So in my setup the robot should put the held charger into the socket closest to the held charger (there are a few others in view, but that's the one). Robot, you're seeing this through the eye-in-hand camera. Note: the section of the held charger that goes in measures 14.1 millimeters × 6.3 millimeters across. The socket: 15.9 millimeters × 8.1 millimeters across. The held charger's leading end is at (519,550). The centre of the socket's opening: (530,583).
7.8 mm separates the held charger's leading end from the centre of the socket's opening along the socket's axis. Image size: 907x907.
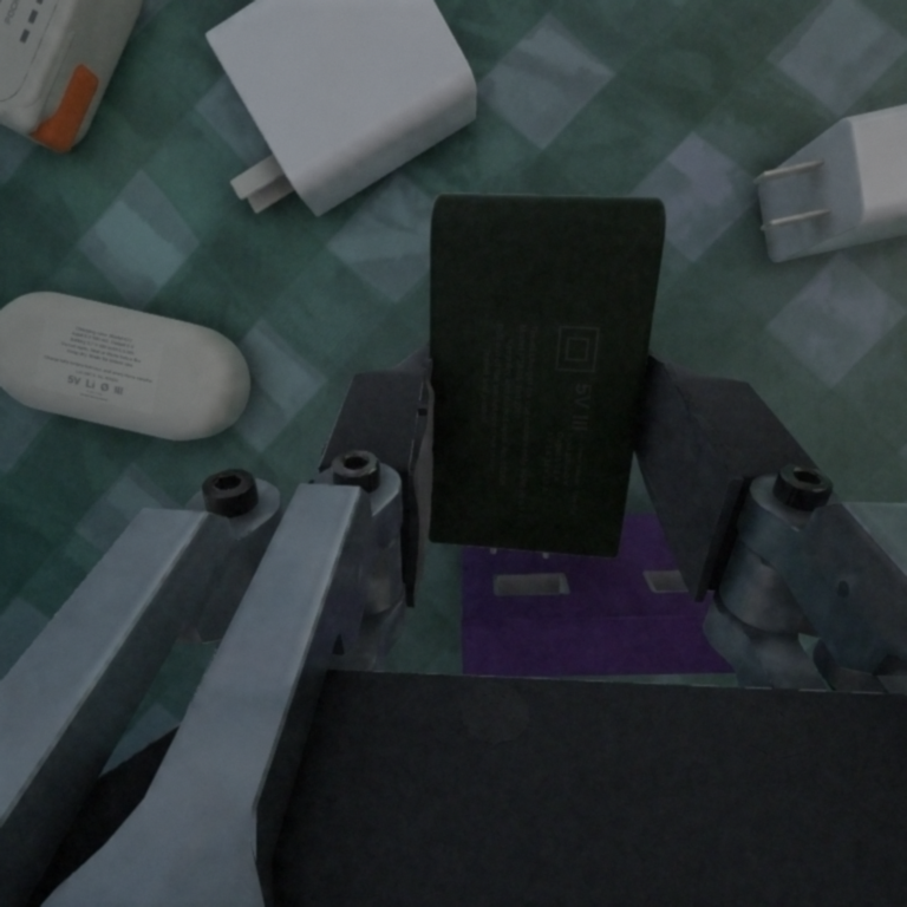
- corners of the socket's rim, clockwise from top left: (497,575), (560,574), (565,592), (498,594)
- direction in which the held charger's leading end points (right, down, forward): [-0.02, 0.93, 0.38]
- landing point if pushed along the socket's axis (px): (519,577)
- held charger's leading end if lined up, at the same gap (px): (530,556)
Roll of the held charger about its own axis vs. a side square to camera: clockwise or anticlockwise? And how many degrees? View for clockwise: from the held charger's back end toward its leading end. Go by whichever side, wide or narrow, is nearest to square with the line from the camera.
0.7° anticlockwise
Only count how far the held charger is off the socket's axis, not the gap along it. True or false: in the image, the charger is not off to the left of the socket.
False
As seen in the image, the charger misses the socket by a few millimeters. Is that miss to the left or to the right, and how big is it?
To the left, 2.7 mm
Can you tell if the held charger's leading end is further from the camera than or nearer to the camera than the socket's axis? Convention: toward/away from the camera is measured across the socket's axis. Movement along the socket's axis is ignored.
further
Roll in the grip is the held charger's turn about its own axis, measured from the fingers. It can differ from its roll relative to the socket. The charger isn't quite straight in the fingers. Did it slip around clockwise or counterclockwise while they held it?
It slipped around clockwise, 5.3 degrees.
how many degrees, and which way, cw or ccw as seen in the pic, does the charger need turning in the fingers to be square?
5.3° ccw
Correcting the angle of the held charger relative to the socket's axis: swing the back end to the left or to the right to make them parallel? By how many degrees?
3.3° left
